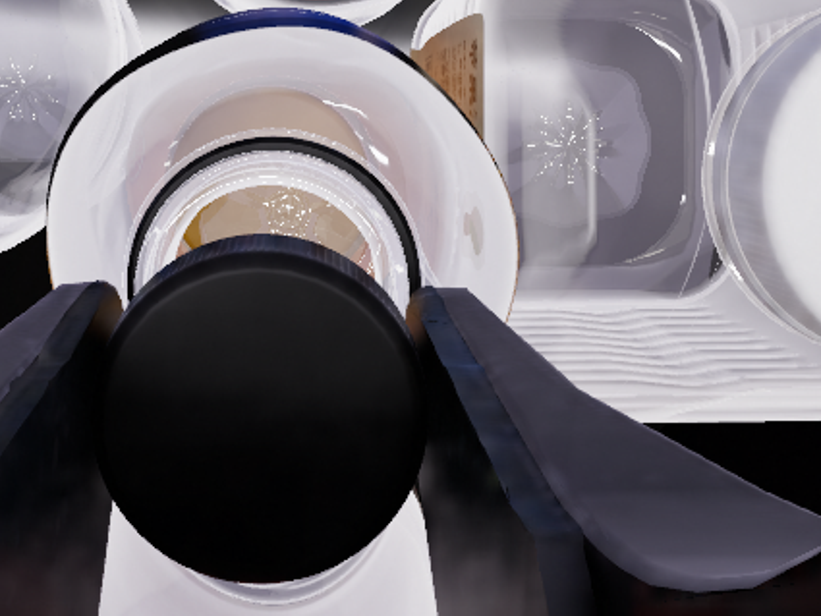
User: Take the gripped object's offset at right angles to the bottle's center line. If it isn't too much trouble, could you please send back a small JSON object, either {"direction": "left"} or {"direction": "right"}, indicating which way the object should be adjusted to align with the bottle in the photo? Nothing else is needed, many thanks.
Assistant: {"direction": "right"}
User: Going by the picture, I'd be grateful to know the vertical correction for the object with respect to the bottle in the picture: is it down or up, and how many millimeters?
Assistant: Up, 8.5 mm
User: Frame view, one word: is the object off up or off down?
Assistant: down
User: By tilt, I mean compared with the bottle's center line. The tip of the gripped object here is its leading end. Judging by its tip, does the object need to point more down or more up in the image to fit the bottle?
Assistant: down
